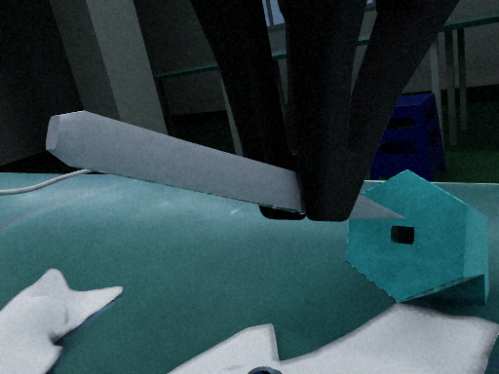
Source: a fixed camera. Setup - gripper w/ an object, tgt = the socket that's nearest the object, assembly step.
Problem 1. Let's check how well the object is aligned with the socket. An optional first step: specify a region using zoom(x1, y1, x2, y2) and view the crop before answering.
zoom(340, 170, 440, 270)
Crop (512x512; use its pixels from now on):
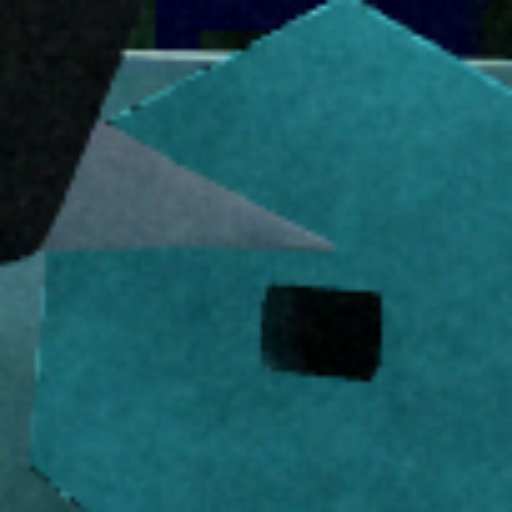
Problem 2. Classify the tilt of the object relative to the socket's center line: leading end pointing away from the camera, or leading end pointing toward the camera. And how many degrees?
Toward, 3°
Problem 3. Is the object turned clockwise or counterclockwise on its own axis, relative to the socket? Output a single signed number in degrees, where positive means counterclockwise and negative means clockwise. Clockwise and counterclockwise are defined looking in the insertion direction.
0
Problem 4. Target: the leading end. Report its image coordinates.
[286, 244]
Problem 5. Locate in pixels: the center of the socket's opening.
[320, 331]
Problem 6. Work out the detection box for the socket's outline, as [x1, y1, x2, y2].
[258, 283, 384, 382]
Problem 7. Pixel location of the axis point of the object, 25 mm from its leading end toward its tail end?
[126, 205]
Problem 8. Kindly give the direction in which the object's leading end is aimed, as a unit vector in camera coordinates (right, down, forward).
[0.61, 0.14, 0.78]
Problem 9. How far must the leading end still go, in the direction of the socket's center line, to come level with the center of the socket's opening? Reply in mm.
12.5 mm
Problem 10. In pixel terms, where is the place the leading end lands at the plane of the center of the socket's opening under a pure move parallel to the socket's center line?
[342, 259]
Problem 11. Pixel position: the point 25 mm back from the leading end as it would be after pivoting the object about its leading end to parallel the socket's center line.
[147, 206]
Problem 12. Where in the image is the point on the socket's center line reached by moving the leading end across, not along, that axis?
[263, 321]
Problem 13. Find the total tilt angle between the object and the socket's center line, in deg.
3°
